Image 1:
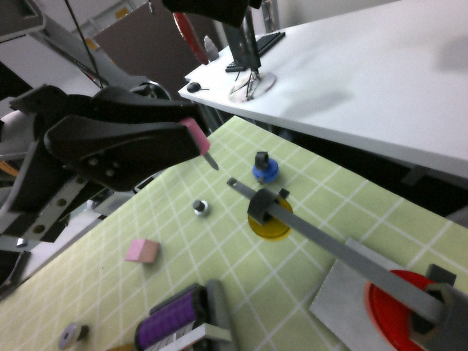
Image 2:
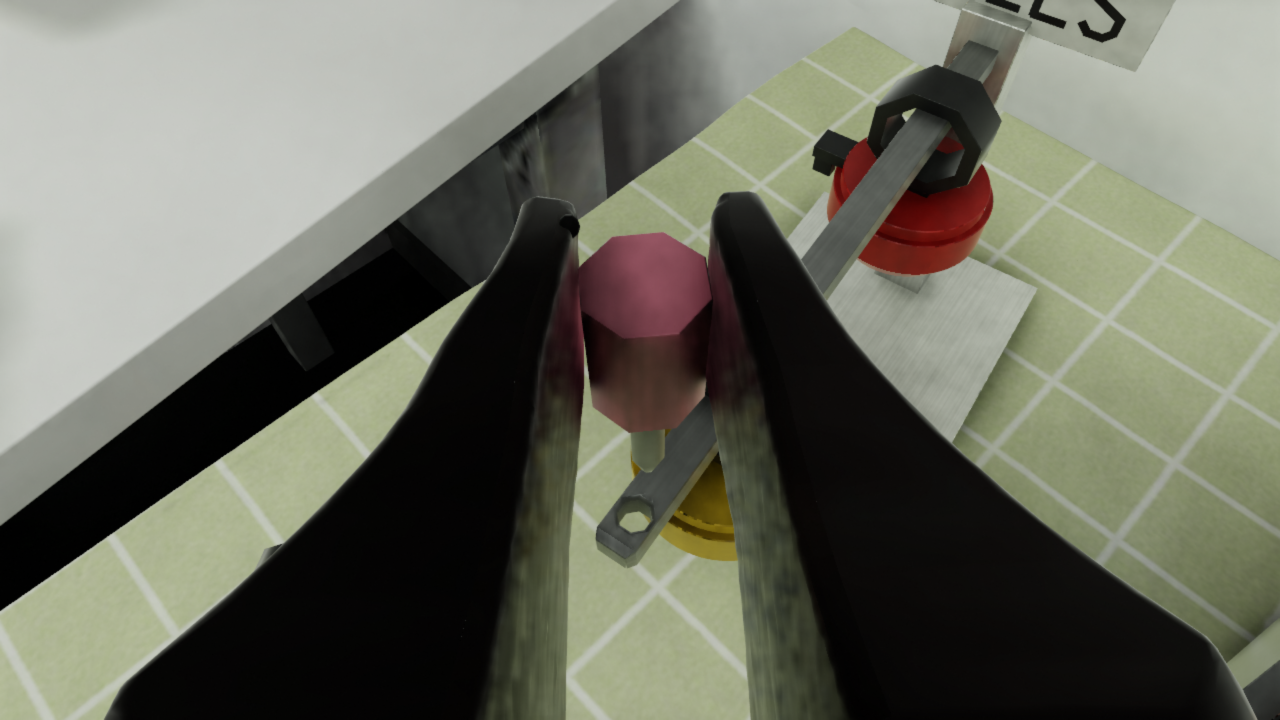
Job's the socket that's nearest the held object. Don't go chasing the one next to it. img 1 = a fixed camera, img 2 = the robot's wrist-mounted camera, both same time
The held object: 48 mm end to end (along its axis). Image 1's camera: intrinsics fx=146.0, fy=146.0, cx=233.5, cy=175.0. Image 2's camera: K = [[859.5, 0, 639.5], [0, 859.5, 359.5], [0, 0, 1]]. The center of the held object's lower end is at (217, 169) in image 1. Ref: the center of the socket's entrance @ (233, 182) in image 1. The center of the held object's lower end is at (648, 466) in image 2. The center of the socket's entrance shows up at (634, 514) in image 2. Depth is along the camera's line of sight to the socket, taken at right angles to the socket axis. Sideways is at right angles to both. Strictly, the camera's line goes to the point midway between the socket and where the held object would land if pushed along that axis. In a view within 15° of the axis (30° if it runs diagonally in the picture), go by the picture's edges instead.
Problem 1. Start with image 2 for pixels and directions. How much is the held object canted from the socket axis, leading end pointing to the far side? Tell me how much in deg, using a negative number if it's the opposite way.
1
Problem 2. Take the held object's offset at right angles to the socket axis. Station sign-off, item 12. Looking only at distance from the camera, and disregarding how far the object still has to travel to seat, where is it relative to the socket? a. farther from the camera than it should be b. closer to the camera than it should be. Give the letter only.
b
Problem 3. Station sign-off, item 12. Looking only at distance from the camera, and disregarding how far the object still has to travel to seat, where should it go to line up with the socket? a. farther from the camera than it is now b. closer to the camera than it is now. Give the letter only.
a
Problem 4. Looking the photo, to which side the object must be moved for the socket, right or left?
Left
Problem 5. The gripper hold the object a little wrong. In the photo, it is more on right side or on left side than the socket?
Right side
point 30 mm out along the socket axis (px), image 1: (220, 164)
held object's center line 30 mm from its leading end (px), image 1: (198, 145)
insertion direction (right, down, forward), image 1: [0.38, 0.56, 0.74]
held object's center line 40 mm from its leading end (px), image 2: (645, 323)
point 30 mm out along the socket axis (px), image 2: (630, 438)
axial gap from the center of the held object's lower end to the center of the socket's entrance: 26.6 mm
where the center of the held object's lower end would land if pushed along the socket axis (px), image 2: (649, 530)
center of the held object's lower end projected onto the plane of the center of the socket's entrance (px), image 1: (229, 185)
